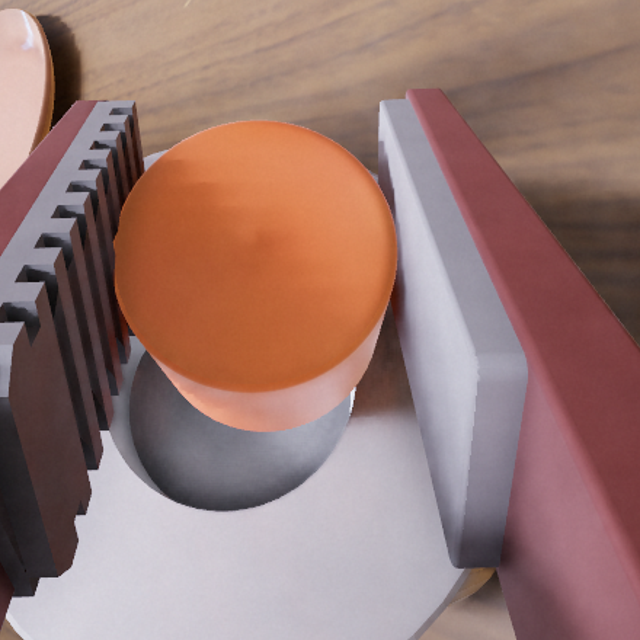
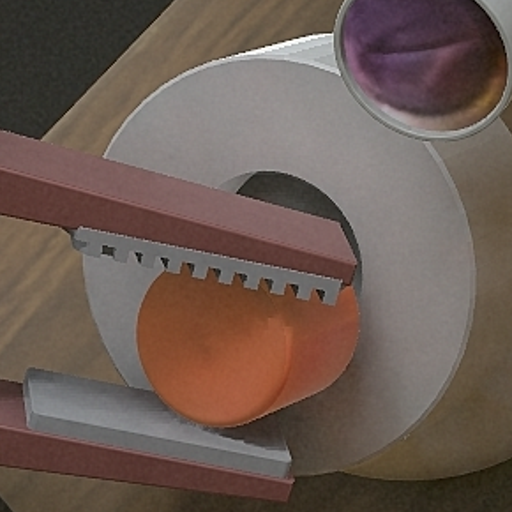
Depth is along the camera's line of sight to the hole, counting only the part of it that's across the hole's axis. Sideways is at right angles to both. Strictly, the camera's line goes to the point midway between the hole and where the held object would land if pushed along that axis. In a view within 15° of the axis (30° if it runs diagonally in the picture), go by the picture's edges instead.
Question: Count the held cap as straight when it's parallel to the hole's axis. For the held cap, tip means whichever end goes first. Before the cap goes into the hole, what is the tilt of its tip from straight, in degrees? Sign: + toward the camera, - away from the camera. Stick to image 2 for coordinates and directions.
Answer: +2.5°
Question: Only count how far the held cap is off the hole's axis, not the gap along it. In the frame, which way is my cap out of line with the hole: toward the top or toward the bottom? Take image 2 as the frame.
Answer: bottom
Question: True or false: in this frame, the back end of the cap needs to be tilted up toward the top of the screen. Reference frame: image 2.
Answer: False
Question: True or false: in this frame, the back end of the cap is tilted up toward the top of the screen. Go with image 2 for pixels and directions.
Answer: True
